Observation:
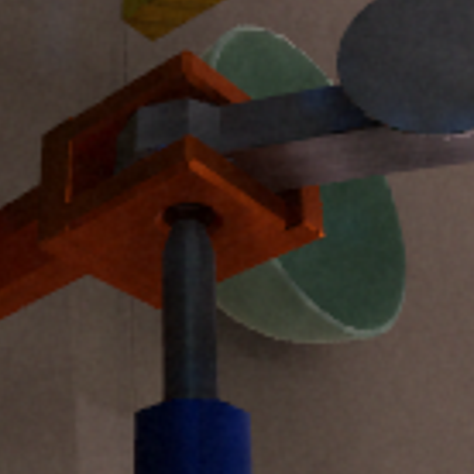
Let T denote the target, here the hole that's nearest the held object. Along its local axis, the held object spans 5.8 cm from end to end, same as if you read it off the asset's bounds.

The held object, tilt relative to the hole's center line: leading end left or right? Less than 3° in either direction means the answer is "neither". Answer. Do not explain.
neither
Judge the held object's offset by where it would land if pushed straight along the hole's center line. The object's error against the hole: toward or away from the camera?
Toward
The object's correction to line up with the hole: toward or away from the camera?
Away
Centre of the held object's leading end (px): (187, 225)
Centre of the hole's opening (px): (189, 220)
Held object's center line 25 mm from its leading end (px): (191, 425)
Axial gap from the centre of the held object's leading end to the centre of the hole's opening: 3.7 mm
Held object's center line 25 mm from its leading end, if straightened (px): (191, 425)
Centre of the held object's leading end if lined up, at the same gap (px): (189, 246)
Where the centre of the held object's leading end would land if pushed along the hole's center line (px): (187, 199)
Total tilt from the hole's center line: 0°
